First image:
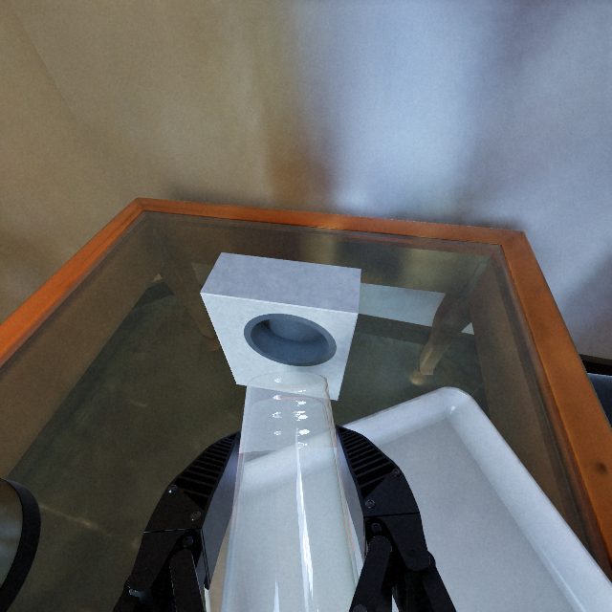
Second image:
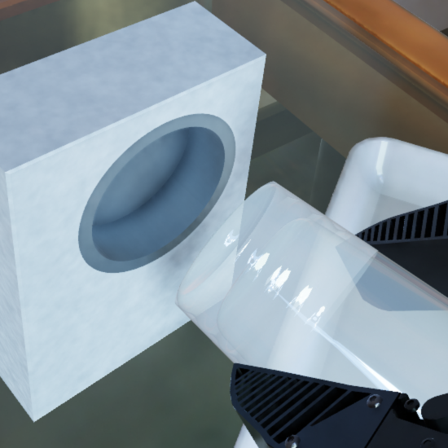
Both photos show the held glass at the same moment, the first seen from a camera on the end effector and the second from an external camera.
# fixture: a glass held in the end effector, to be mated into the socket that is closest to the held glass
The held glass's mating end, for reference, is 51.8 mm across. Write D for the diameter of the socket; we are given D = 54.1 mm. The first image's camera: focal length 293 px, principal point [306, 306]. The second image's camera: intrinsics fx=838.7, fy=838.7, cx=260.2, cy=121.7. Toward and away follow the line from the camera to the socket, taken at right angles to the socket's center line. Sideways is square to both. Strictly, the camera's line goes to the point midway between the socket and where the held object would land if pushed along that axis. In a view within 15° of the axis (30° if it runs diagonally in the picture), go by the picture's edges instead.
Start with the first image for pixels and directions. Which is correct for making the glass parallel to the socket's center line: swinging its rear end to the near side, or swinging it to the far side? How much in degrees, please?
10.1° to the near side
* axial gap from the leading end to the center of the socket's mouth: 2.7 cm
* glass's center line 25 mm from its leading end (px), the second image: [286, 292]
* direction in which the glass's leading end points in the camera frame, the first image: [-0.05, -0.88, 0.46]
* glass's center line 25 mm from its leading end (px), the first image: [288, 423]
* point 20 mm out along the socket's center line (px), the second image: [200, 232]
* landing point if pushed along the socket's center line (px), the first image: [295, 344]
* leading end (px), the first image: [287, 380]
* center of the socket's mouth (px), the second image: [161, 195]
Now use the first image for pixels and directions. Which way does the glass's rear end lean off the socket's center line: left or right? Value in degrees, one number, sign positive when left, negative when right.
-13.7
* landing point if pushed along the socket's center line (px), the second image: [171, 190]
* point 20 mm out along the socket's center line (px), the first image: [283, 369]
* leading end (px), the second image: [224, 241]
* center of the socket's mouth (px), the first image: [289, 343]
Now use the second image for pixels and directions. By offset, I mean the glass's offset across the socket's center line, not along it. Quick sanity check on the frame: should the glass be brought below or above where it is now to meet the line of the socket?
Below
